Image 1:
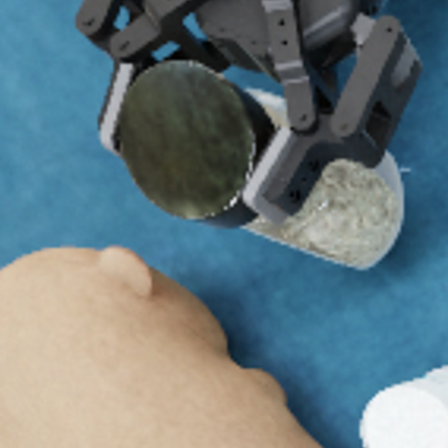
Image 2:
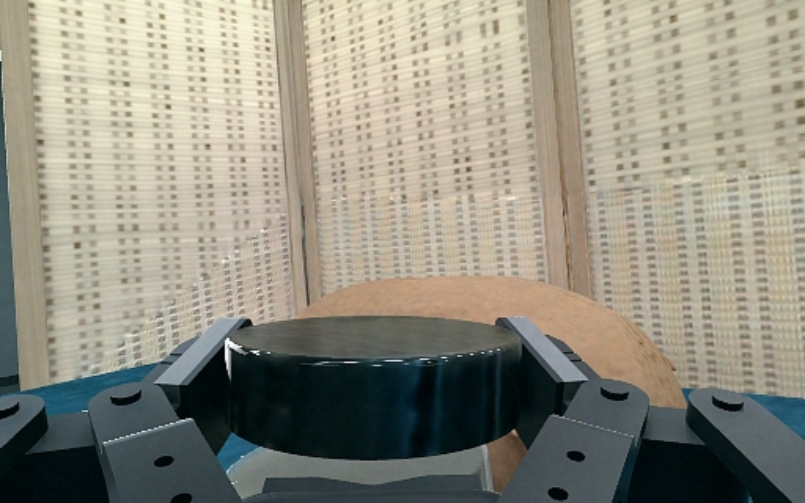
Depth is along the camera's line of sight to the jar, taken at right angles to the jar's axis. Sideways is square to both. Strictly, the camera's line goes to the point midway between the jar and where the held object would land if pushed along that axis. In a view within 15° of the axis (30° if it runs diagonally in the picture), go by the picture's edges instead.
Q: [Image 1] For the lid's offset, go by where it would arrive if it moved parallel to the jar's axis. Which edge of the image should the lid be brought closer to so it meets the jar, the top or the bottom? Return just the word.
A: top

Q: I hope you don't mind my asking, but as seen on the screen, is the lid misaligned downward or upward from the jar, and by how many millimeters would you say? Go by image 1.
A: Downward, 2.9 mm

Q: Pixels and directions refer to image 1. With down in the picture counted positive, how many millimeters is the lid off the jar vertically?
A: 2.9 mm

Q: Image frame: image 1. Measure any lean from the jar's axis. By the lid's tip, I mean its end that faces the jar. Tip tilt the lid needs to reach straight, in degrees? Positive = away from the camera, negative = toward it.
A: +5.4°

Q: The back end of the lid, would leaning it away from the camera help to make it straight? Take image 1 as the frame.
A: No

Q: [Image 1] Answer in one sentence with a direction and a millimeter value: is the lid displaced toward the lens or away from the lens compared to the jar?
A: It is displaced 4.6 mm away from the lens.

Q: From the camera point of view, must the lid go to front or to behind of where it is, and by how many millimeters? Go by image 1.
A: To front, 4.6 mm
